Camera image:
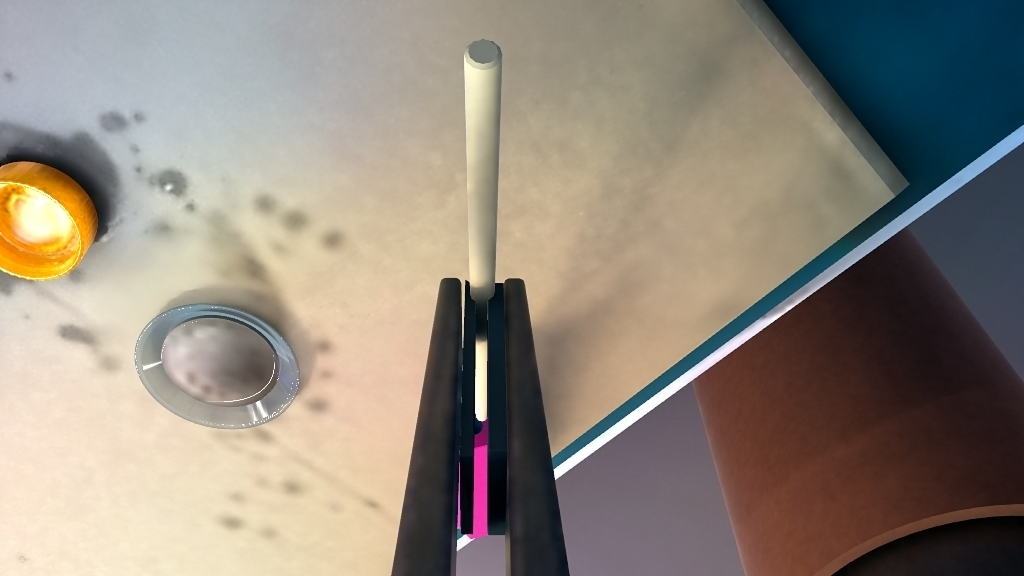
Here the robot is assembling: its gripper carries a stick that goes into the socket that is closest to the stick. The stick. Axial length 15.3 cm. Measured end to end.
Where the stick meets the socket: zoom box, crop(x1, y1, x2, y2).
crop(420, 330, 540, 450)
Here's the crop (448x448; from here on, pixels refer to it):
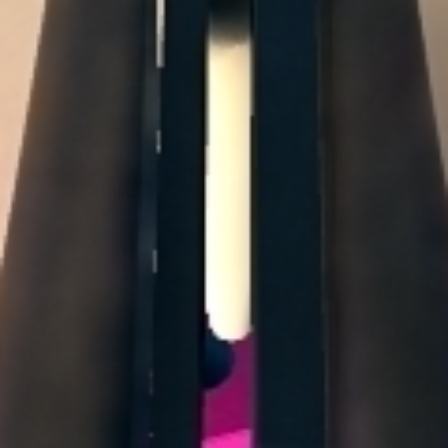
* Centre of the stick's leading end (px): [231, 321]
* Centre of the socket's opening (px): [196, 359]
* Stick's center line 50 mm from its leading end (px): [232, 89]
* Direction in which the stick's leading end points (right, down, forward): [-0.03, 0.41, 0.91]
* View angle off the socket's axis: 30 degrees
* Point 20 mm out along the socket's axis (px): [189, 217]
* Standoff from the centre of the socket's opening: 0.91 cm
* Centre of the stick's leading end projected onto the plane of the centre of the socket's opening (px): [233, 383]
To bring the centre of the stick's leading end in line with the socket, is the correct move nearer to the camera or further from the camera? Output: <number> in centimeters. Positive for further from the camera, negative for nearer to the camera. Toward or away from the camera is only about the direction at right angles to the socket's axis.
0.22
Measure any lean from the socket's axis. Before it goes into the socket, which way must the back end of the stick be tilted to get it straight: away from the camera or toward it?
The back end must be tilted 15° away from the camera.
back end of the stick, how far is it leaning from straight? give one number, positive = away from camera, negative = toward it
-15°
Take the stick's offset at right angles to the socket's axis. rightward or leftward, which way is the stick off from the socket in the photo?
rightward
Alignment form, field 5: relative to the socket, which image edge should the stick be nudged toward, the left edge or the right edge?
Left edge
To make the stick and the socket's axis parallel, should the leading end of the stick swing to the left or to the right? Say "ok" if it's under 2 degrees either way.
ok
